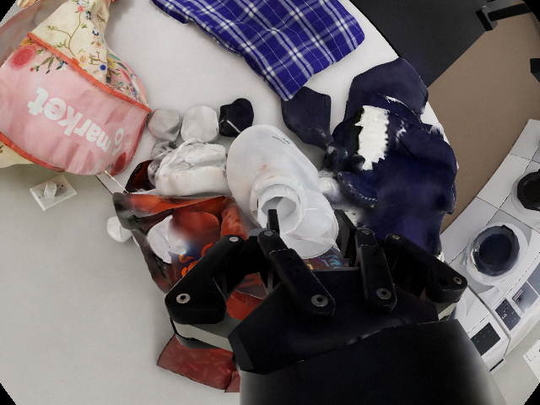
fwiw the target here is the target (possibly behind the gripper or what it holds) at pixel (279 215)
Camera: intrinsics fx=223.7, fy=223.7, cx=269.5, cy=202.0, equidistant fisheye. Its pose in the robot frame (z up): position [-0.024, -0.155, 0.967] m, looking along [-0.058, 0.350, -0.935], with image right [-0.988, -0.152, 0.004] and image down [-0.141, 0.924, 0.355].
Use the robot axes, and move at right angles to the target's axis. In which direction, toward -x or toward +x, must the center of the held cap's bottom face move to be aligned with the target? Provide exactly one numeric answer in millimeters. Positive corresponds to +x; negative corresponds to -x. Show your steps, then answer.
Move to the right ≈ -18.7 mm, along [-0.93, -0.38, 0.00]
Move further from the camera ≈ 4.8 mm, along [-0.38, 0.93, 0.00]
x: -18.7 × -0.93 + 4.8 × -0.38 = 15.6 mm
Final answer: 15.6
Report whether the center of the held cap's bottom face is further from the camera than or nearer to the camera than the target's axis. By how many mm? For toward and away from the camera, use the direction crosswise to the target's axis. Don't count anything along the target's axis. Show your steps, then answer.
Leading end at (303, 216), target at (279, 215)
Gap along the axis ≈ 22.0 mm
Pushed straight on, it lands at (299, 205)
Its miss has a component of 5.0 px nearer to the camera
Scale that way ≈ 1.05 px/mm
Offset = 5.0 / 1.05 = 4.8 mm
Final answer: nearer, 4.8 mm
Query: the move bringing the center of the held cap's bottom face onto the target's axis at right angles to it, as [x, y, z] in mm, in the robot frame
[15.5, 11.5, 0.0]
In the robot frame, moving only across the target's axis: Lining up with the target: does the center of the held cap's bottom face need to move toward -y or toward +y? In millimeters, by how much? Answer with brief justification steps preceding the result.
Move to the right ≈ -18.7 mm, along [-0.93, -0.38, 0.00]
Move further from the camera ≈ 4.8 mm, along [-0.38, 0.93, 0.00]
y: -18.7 × -0.38 + 4.8 × 0.93 = 11.6 mm
Final answer: +y, 11.6 mm
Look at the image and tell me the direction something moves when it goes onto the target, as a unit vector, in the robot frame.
[0.00, 0.00, -1.00]
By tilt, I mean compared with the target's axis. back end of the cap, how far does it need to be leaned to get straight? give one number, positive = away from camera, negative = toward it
-6°
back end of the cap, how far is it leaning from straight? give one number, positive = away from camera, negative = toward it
+6°
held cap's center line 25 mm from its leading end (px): (308, 234)
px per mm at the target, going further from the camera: 1.0
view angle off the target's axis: 24°
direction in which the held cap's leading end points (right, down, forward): [-0.02, -0.45, 0.89]
